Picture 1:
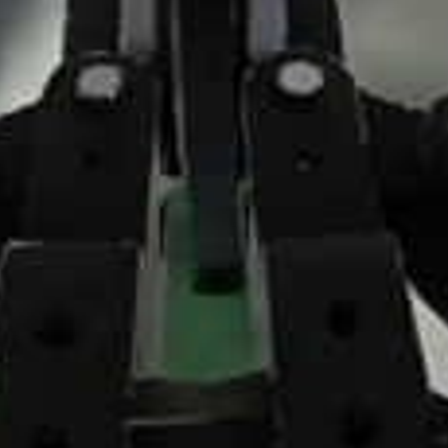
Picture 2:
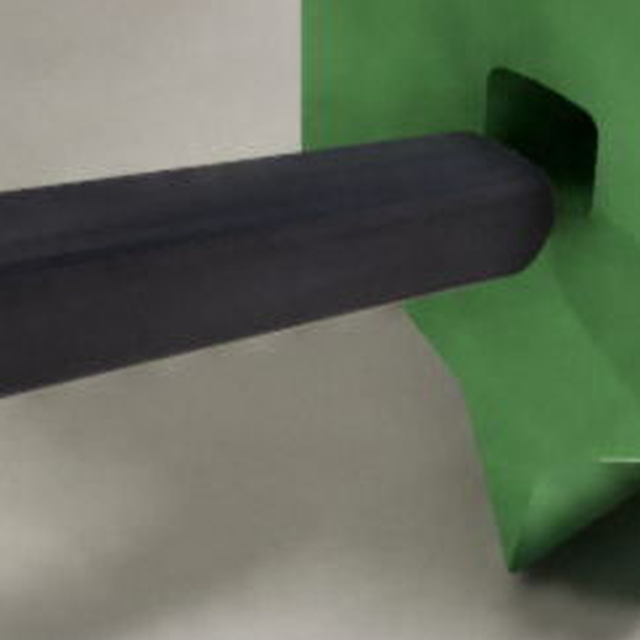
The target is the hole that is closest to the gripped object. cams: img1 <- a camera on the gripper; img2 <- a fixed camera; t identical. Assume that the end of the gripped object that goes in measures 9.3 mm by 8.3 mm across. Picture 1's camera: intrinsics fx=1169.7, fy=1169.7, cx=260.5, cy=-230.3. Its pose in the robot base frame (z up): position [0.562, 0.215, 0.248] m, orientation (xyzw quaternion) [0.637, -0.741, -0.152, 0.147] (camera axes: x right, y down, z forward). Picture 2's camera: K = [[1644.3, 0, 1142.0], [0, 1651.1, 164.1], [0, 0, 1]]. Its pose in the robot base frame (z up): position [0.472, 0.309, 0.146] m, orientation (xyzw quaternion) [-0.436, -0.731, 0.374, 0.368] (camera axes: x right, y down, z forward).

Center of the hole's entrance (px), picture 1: (216, 275)
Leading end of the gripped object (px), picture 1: (216, 253)
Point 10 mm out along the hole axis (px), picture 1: (214, 235)
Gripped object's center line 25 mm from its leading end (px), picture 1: (213, 173)
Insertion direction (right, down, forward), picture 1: [0.02, 0.91, 0.41]
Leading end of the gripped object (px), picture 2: (515, 196)
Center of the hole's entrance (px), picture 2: (539, 144)
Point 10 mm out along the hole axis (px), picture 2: (419, 192)
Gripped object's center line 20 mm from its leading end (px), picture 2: (251, 247)
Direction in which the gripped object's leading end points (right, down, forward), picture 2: [0.42, -0.13, 0.90]
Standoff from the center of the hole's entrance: 1.9 mm
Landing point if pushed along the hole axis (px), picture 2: (537, 187)
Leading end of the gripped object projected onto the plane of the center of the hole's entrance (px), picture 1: (216, 260)
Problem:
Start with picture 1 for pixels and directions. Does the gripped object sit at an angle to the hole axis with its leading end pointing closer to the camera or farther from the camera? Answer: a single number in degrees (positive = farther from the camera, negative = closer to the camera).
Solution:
+12
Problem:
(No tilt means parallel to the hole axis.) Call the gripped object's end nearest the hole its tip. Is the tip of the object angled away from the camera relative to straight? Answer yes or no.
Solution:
yes
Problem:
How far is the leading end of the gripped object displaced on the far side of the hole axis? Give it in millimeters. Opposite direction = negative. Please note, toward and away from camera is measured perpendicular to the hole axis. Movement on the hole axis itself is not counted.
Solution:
+3.4
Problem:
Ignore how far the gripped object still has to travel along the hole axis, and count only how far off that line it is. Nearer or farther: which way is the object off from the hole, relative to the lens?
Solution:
Farther
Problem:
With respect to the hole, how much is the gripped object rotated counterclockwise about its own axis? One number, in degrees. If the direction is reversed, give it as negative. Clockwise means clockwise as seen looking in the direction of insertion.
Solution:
+1
